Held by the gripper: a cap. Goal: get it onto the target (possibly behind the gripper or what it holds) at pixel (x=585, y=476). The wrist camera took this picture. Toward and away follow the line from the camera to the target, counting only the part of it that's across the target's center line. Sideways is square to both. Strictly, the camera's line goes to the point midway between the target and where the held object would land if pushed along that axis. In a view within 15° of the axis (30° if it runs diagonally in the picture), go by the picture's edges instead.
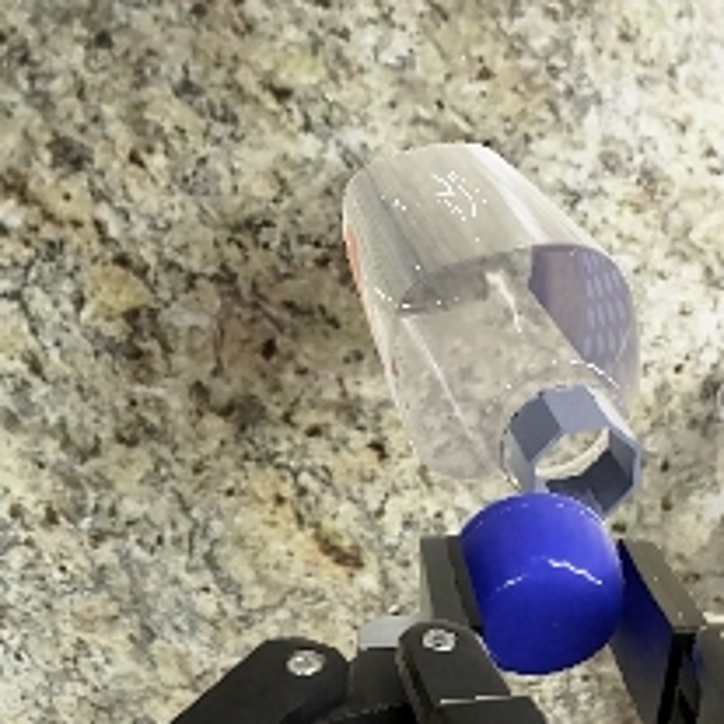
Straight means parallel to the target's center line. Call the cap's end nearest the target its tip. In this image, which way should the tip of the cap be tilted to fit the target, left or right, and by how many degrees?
Left, 7 degrees
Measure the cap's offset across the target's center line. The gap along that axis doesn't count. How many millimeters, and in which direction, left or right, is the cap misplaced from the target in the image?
17.0 mm, left
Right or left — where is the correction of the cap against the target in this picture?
Right
